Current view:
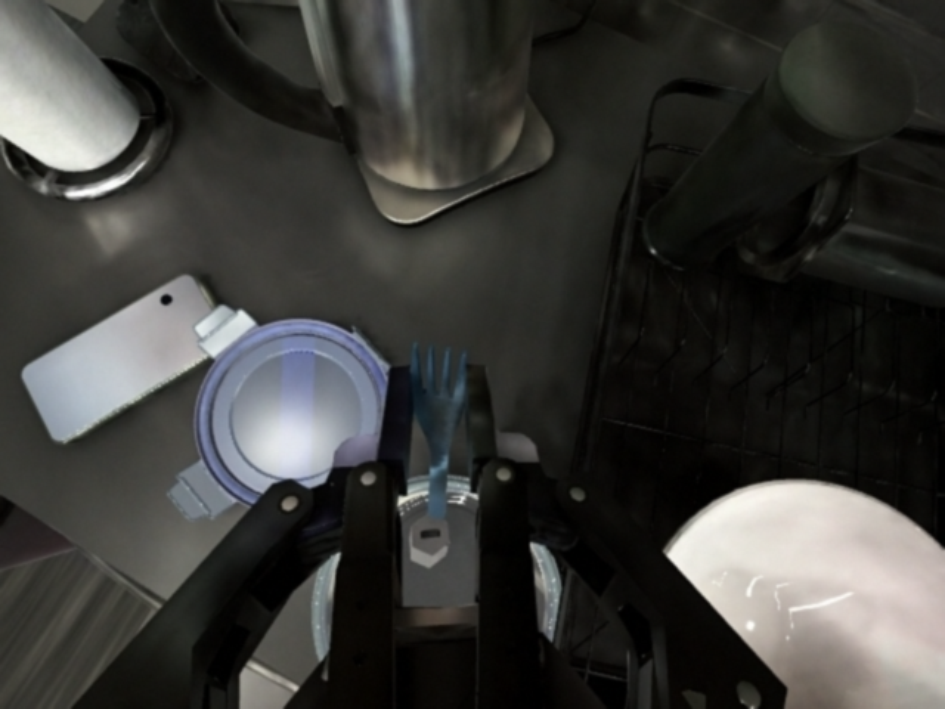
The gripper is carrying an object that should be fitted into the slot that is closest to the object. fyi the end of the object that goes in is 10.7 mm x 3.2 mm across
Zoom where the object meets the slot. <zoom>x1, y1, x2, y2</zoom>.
<zoom>360, 430, 510, 580</zoom>
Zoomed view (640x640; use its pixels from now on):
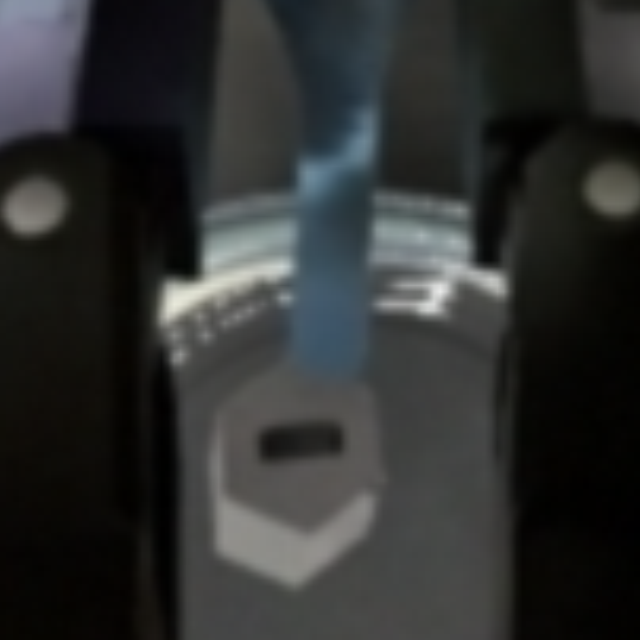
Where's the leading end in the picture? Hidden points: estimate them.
(328, 370)
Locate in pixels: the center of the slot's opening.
(300, 440)
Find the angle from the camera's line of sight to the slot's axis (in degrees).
16.0 deg
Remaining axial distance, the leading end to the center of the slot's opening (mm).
Hard to tell at this size: probably 20 to 52 mm. A closer look would help.
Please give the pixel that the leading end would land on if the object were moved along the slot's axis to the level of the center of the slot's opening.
(316, 419)
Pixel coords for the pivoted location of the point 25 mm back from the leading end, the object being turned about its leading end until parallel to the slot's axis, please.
(343, 310)
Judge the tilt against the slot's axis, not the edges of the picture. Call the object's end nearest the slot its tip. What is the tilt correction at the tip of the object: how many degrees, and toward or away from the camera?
1.7° toward the camera
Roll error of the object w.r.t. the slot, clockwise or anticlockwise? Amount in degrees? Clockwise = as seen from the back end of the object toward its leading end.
clockwise, 16.9 deg
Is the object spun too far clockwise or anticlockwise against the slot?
clockwise
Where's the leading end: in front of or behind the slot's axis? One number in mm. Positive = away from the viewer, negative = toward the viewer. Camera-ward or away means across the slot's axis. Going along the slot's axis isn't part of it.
3.6
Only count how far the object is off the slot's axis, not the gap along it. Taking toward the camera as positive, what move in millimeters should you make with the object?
3.6 mm
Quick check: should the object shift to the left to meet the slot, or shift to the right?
It should shift to the left.
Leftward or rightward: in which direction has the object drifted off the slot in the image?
Rightward
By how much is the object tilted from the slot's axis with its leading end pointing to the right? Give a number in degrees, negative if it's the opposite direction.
3.8
